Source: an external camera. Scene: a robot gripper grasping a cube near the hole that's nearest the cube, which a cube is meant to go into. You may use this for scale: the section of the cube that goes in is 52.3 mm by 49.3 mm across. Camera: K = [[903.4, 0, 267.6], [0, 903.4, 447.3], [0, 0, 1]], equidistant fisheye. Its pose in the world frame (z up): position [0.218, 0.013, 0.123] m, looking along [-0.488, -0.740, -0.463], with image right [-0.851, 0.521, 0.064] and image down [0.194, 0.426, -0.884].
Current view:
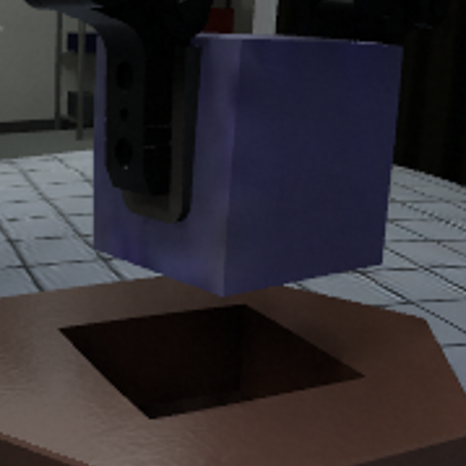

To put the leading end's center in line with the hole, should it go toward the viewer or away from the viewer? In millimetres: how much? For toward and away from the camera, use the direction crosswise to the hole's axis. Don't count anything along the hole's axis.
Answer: Toward, 9.5 mm
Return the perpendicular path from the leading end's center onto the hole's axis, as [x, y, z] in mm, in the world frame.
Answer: [10.3, 5.1, 0.0]
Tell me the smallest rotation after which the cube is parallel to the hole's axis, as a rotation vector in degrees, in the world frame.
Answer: [-2, -1, 0]
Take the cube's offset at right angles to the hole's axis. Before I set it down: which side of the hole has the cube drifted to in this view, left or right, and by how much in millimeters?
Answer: Right, 6.4 millimeters
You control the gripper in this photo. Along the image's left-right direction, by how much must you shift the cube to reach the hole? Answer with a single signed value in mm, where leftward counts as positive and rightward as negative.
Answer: +6.4 mm
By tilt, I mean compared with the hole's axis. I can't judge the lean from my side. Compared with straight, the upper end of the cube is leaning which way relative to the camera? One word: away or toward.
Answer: away
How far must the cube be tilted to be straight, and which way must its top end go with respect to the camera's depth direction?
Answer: 2 degrees, top end toward the camera
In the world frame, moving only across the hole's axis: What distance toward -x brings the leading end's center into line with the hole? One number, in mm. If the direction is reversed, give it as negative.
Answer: -10.3
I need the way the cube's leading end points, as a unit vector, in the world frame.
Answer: [-0.01, 0.04, -1.00]
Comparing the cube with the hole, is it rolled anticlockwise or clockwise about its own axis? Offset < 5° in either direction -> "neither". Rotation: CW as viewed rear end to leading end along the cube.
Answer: Anticlockwise
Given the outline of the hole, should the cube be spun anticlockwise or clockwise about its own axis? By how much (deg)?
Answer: Clockwise, 10°
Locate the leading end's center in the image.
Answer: (234, 255)
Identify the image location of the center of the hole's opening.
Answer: (203, 351)
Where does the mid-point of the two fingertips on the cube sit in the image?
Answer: (251, 182)
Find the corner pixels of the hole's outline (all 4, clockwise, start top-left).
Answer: (54, 329), (242, 301), (368, 377), (149, 420)
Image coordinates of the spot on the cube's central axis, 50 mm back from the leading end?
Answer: (241, 46)
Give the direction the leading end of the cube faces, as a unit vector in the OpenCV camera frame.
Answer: [-0.04, 0.90, 0.44]
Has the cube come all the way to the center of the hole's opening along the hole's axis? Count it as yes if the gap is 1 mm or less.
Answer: No
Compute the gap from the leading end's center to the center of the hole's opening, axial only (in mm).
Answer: 21.4 mm
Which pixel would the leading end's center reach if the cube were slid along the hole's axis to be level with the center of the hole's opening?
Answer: (230, 338)
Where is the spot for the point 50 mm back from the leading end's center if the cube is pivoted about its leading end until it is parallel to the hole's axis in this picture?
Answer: (246, 46)
